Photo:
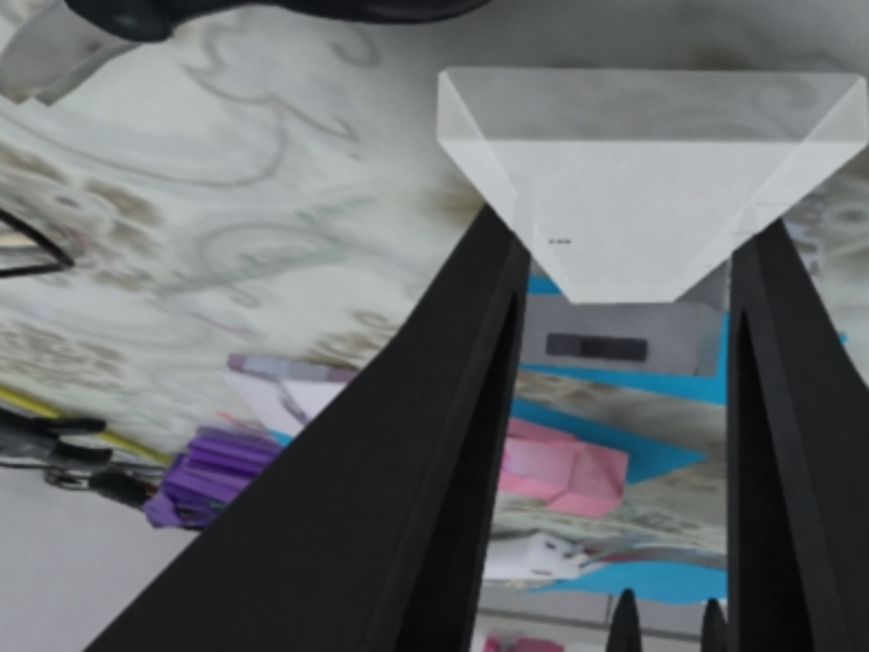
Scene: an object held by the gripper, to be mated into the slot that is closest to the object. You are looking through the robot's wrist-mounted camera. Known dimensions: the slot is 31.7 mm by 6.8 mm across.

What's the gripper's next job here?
Tilt the object's tail end 16° away from the camera, pivoting on its leading end. Roll it 5° clockwise, as seen from its tail end. Shift the object 17.2 mm down in the image and 5.3 mm away from the camera. Then slide it straight in.
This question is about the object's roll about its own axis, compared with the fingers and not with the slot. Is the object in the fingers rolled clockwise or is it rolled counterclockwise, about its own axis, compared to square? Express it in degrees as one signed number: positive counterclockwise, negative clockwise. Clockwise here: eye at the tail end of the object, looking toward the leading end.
5
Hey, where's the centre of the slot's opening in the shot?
(596, 347)
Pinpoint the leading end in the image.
(622, 294)
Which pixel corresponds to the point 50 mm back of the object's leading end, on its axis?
(625, 280)
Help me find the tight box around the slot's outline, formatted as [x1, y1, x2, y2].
[545, 332, 647, 362]
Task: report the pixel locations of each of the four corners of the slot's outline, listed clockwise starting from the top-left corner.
(547, 332), (647, 339), (646, 362), (545, 355)
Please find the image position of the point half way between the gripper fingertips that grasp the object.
(637, 208)
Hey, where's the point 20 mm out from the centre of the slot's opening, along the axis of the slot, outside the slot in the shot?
(574, 344)
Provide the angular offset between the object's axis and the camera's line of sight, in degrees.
4°
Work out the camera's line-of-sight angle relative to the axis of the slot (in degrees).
17°
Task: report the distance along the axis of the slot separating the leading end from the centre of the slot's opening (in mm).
5.2 mm
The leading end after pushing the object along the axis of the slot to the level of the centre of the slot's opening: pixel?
(627, 296)
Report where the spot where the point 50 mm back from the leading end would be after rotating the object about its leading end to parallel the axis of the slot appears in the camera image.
(566, 272)
